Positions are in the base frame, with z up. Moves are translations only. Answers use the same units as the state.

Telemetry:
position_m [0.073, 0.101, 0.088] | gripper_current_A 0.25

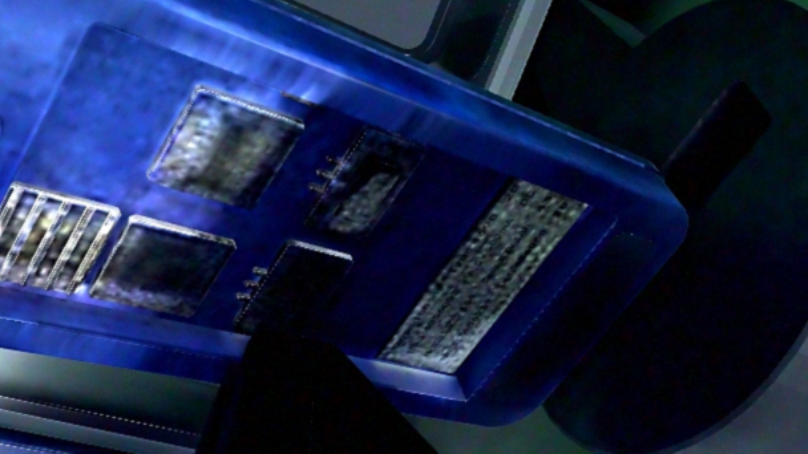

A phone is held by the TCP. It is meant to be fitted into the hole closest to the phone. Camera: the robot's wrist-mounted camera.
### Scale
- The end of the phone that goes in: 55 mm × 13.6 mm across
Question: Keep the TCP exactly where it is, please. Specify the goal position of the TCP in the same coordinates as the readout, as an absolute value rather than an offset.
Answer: [0.073, 0.101, 0.088]
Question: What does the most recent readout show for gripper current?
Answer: 0.25 A
